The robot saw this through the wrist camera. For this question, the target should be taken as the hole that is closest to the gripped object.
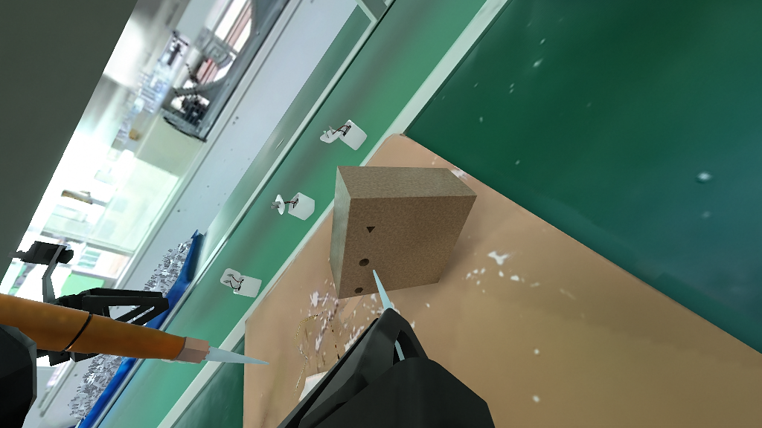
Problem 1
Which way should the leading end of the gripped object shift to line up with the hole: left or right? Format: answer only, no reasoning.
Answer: left

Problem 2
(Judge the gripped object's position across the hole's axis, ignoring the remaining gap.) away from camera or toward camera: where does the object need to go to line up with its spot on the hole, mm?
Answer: toward camera, 7.1 mm

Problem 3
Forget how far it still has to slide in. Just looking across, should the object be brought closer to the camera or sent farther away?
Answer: closer

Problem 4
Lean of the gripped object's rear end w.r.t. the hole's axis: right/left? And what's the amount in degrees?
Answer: 0.1 degrees left

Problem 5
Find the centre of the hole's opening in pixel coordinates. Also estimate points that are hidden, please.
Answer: (364, 262)

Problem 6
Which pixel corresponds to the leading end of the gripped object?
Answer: (373, 270)

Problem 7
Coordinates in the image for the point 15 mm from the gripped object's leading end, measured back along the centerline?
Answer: (381, 289)

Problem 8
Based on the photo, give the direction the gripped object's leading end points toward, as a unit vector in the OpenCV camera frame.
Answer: [-0.31, -0.58, 0.75]

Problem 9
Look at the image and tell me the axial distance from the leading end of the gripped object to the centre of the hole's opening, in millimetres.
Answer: 3.0

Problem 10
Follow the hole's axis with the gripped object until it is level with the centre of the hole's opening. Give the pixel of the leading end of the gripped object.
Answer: (372, 266)

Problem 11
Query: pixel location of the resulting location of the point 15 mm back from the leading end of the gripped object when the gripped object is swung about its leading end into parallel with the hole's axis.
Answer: (381, 289)
